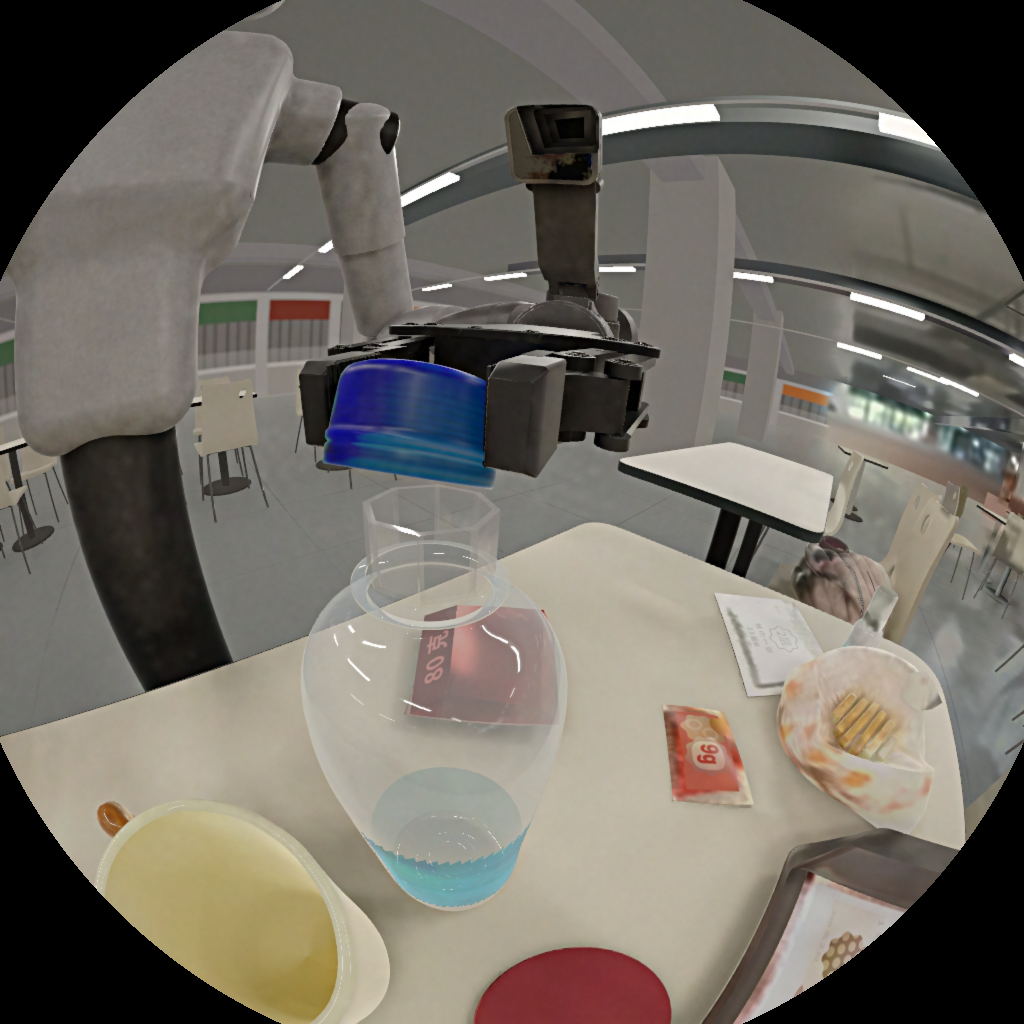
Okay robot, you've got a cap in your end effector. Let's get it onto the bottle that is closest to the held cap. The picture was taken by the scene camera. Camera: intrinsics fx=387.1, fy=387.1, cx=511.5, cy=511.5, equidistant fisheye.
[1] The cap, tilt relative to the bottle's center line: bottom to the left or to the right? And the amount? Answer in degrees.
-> 9 degrees left
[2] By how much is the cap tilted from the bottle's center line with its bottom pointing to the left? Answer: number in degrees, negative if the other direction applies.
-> +9
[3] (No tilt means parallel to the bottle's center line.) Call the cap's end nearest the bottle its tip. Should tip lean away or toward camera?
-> away
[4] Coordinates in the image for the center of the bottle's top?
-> (429, 505)
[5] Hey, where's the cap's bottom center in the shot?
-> (407, 476)
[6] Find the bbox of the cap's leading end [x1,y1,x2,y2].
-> [321, 462, 492, 489]
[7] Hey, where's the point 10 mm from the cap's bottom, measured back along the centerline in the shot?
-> (417, 421)
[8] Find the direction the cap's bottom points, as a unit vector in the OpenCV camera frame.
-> [-0.16, 0.99, 0.05]
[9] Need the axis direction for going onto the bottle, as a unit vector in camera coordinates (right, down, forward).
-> [-0.09, 0.93, 0.37]
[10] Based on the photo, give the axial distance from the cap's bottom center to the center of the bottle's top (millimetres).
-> 5.9
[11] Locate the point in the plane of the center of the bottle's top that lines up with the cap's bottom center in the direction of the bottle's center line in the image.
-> (407, 506)
